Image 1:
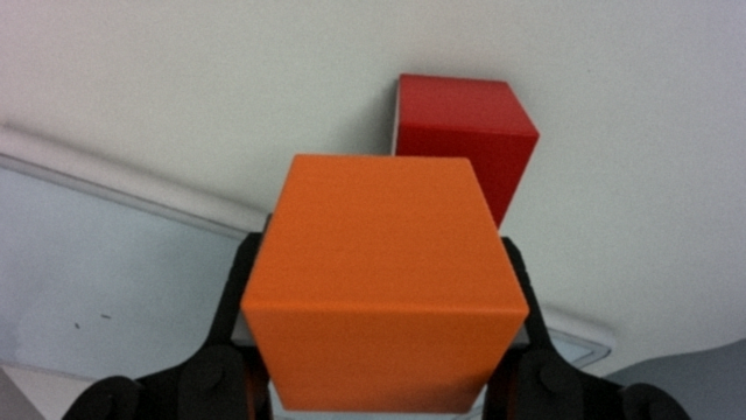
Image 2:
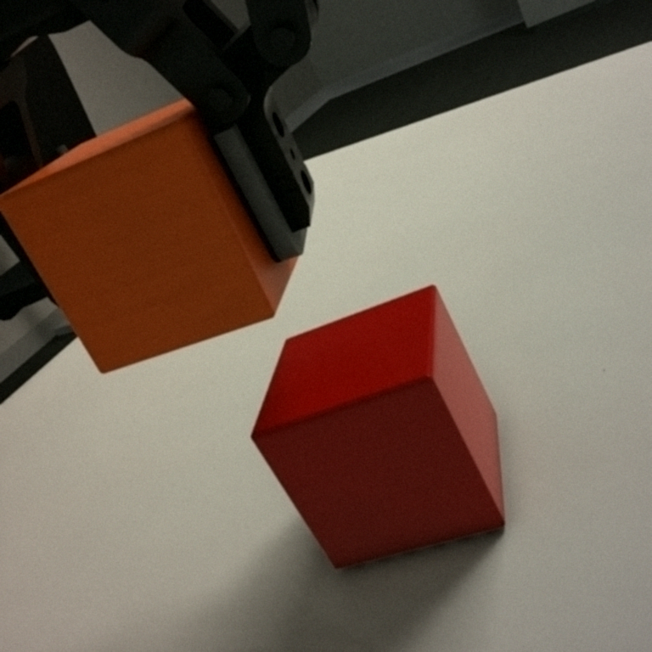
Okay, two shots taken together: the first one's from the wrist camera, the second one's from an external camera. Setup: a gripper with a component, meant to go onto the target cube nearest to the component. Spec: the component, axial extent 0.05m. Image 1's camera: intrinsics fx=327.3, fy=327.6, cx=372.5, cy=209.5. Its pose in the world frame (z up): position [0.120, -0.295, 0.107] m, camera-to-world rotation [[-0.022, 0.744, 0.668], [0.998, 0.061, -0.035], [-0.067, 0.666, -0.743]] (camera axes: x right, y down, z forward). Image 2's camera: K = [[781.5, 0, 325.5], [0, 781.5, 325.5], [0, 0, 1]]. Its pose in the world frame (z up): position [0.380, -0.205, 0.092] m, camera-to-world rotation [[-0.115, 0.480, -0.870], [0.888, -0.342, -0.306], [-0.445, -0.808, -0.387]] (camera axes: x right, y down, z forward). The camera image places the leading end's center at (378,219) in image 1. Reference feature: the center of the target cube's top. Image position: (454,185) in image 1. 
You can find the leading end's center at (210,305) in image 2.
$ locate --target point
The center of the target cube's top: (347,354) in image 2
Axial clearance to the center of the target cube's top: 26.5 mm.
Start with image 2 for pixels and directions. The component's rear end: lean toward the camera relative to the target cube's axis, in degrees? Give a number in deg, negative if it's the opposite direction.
0

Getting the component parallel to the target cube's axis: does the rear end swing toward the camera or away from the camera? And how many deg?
0 deg

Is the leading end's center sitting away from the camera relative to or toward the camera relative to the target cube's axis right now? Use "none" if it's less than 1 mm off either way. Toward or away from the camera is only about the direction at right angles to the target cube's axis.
Away

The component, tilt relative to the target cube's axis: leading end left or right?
Left

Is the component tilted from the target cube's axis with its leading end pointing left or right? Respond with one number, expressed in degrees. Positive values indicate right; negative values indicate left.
-4

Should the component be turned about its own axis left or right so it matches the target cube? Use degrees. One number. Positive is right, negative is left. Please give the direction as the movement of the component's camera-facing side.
-2

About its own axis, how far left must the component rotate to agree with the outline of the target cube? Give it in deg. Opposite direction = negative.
2

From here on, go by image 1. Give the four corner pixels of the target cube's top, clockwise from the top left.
(398,123), (542,134), (498,233), (387,224)

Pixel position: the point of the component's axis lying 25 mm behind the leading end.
(379,279)

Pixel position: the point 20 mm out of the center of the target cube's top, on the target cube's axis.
(461,219)

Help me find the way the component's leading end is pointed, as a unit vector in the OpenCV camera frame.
[0.01, -0.65, 0.76]

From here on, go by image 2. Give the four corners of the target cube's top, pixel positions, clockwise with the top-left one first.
(284,338), (435,281), (430,376), (247,436)

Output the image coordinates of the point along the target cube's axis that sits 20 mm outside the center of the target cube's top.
(314,293)

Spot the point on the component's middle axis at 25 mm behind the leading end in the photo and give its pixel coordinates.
(168,223)

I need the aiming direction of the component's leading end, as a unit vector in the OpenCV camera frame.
[0.39, 0.84, 0.38]

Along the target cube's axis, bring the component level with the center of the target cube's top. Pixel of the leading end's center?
(257,380)

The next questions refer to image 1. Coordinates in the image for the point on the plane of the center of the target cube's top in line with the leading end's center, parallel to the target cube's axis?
(382,172)
